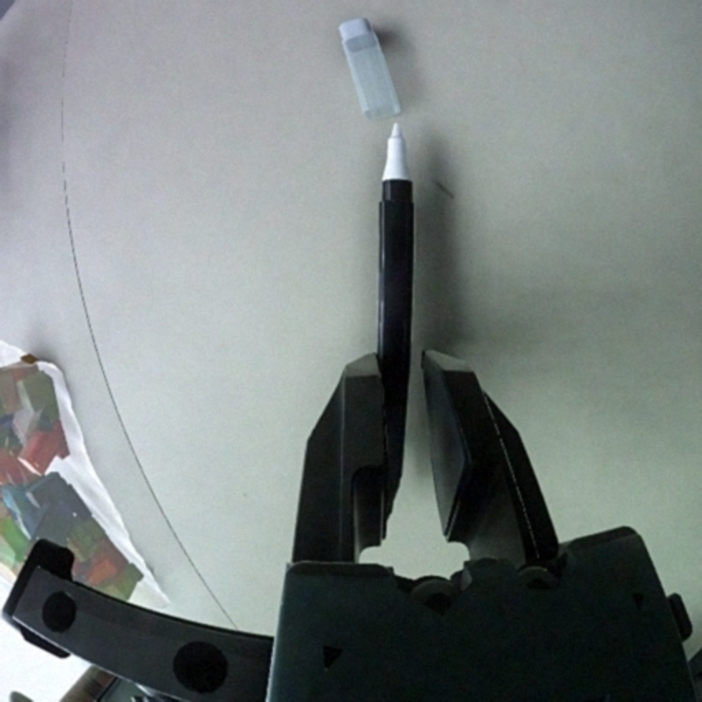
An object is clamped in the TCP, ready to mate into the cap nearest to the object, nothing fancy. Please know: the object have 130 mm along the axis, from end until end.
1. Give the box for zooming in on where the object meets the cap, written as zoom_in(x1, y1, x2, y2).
zoom_in(310, 70, 460, 220)
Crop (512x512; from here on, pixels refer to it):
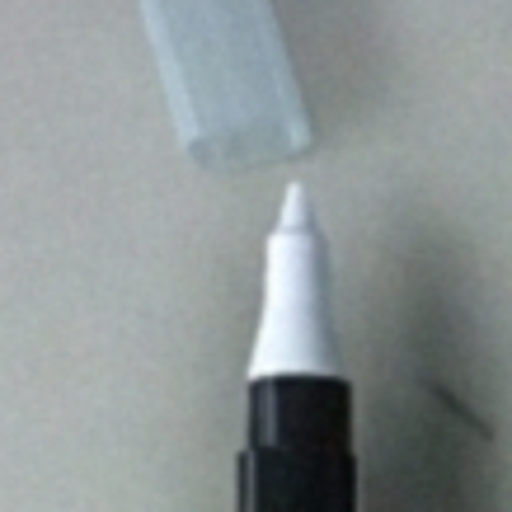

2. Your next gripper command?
Swing the object's rear end 14 degrees to the right, pivoting on its leading end. Move the object 3.0 mm to the left and 4.0 mm away from the viewer. Then slide it straight in.

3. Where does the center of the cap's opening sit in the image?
[249, 145]

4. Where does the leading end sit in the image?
[297, 180]

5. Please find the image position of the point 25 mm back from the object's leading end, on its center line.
[299, 475]

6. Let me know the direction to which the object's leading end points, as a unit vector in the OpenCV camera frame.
[0.00, -0.96, -0.29]

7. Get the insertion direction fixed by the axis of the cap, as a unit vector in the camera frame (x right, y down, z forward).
[-0.23, -0.94, -0.25]

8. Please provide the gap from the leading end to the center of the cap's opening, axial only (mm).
5.6 mm

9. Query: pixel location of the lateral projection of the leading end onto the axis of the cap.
[266, 203]

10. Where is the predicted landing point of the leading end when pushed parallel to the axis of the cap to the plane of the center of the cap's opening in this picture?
[280, 120]

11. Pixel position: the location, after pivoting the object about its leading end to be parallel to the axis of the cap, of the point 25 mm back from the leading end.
[374, 469]
